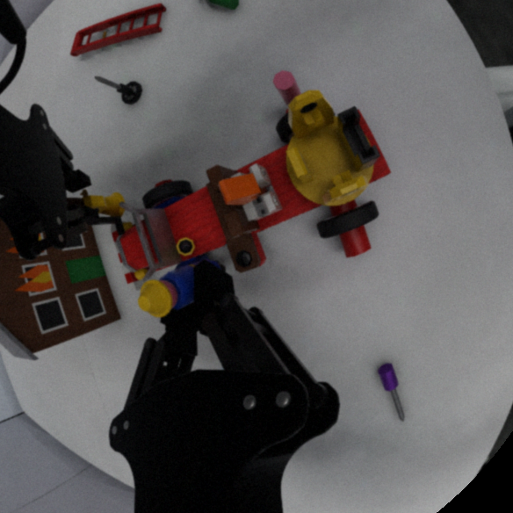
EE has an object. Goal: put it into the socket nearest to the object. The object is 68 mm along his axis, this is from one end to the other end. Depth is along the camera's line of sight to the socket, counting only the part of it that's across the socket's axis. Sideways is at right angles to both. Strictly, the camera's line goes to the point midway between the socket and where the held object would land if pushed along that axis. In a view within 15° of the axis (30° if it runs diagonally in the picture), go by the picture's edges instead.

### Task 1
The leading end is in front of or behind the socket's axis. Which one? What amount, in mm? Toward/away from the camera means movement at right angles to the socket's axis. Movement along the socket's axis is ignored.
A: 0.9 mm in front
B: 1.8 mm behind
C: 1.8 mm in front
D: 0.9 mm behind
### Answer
C
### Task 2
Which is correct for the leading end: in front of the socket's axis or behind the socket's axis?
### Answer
In front
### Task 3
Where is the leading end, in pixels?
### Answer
(222, 268)
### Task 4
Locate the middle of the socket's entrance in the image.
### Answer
(243, 259)
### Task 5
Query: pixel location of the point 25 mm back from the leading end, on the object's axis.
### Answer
(201, 278)
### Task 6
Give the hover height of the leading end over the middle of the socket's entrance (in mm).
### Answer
39.7
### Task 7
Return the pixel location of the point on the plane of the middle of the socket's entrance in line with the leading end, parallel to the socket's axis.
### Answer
(245, 256)
